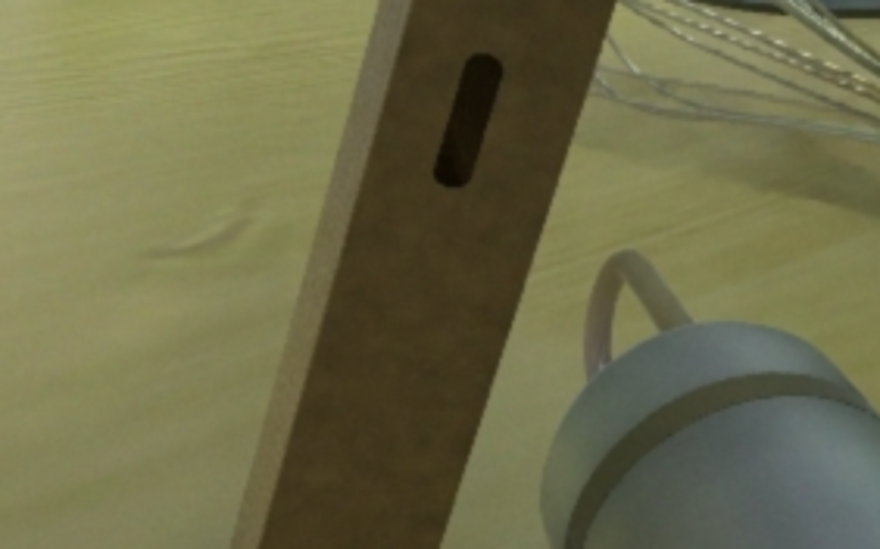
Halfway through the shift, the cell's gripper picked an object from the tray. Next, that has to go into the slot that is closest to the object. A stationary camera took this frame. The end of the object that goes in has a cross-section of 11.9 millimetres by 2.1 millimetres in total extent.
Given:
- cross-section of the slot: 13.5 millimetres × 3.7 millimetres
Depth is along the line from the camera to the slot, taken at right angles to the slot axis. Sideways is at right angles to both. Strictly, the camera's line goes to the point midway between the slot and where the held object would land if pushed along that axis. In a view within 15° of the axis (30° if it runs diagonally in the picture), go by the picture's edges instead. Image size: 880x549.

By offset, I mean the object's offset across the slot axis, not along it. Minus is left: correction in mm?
-3.2 mm

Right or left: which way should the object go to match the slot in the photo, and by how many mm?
Left, 3.2 mm

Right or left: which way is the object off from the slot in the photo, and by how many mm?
Right, 3.2 mm

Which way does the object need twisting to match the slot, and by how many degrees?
Clockwise, 6°

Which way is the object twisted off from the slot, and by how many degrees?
Counterclockwise, 6°

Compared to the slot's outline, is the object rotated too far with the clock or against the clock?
against

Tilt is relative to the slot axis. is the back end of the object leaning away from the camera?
yes

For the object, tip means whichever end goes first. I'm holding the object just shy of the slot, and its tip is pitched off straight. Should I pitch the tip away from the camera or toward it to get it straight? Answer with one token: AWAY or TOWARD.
AWAY

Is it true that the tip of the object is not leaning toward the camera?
No

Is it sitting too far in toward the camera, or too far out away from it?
Too far out away from it

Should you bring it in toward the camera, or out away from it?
In toward the camera

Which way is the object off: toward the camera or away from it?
Away from the camera, 6.6 mm.
